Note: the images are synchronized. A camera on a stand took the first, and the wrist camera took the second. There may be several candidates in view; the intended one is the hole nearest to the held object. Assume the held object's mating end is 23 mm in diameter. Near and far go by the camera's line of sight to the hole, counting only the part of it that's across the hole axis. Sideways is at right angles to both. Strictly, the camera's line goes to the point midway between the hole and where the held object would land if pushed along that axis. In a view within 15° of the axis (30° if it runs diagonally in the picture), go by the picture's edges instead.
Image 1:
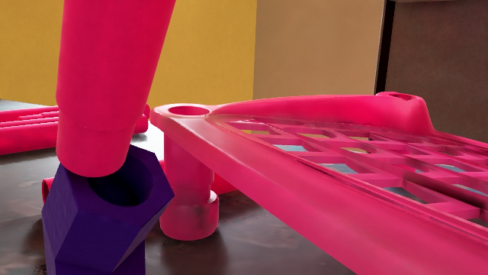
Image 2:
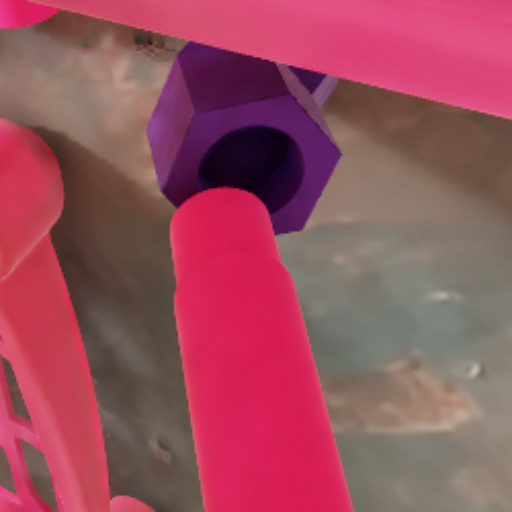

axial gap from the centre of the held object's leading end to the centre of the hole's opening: 4.0 mm
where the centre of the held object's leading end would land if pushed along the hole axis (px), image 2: x=216, y=216
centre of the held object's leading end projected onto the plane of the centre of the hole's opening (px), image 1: x=88, y=159
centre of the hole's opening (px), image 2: x=250, y=174
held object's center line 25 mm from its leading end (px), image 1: x=102, y=99
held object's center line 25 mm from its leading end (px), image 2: x=234, y=298
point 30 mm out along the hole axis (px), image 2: x=276, y=243
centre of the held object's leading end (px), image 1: x=92, y=152
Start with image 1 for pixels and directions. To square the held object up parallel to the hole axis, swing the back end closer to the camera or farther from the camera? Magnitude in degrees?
3° farther
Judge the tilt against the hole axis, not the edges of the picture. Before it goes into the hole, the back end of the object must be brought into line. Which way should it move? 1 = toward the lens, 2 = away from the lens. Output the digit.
2
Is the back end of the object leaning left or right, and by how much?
Left, 8°
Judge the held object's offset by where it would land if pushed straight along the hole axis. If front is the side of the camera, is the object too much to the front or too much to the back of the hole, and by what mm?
Too much to the back, 1.7 mm.
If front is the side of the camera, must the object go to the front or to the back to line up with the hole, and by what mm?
To the front, 1.7 mm.
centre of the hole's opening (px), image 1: x=121, y=177
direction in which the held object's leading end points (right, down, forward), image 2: [0.00, -0.70, 0.71]
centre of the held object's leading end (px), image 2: x=218, y=224
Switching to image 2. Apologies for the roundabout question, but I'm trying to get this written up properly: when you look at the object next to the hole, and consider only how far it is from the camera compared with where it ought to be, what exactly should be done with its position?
Move it closer to the camera
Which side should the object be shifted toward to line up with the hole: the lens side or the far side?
the lens side
